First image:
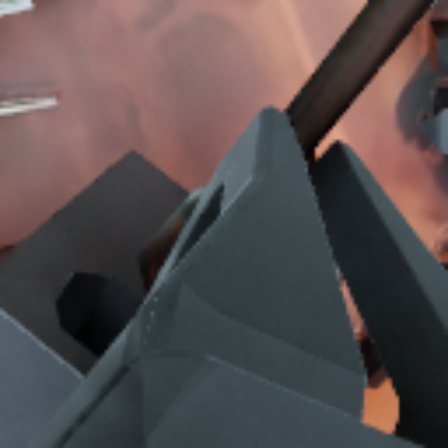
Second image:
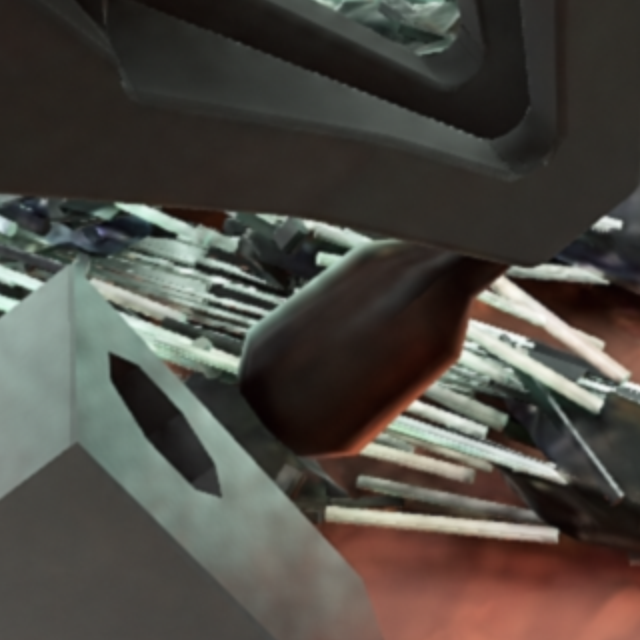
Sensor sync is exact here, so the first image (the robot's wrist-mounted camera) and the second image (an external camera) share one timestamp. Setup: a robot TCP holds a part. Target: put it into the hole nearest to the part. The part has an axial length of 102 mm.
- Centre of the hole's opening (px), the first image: (105, 315)
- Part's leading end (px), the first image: (173, 290)
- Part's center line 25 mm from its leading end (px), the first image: (241, 204)
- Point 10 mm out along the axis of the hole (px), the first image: (128, 280)
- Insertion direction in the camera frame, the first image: [-0.49, 0.71, 0.50]
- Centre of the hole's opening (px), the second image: (165, 425)
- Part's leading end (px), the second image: (274, 416)
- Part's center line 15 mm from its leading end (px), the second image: (378, 328)
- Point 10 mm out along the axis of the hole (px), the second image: (235, 372)
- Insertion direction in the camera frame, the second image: [-0.80, 0.58, 0.12]
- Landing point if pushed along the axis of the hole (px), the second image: (192, 477)
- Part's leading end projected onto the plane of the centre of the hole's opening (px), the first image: (145, 328)
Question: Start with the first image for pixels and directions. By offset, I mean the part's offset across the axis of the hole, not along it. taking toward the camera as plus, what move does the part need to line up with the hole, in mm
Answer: +3.2 mm
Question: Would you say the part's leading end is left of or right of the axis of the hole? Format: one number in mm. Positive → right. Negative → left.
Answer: 7.3
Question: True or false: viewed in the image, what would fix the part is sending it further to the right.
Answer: False
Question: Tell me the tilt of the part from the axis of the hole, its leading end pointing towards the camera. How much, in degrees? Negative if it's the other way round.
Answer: -6
